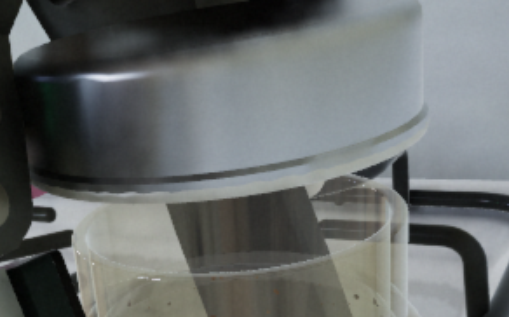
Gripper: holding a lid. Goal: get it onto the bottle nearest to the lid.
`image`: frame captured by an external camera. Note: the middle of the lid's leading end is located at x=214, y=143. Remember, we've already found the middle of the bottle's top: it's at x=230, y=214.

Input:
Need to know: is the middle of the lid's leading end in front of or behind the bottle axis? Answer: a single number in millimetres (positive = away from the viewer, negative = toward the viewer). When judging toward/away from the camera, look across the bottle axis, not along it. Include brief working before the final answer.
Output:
Leading end at x=214, y=143, bottle at x=230, y=214
Gap along the axis ≈ 8.4 mm
Pushed straight on, it lands at x=219, y=211
Its miss has a component of 4.2 px away from the viewer
Scale that way ≈ 2.65 px/mm
Offset = 4.2 / 2.65 = 1.6 mm
Answer: +1.6
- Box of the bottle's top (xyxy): [71, 166, 410, 279]
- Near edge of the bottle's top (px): x=237, y=278
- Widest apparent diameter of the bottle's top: 340 px
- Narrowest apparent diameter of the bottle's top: 109 px
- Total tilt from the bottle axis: 1°
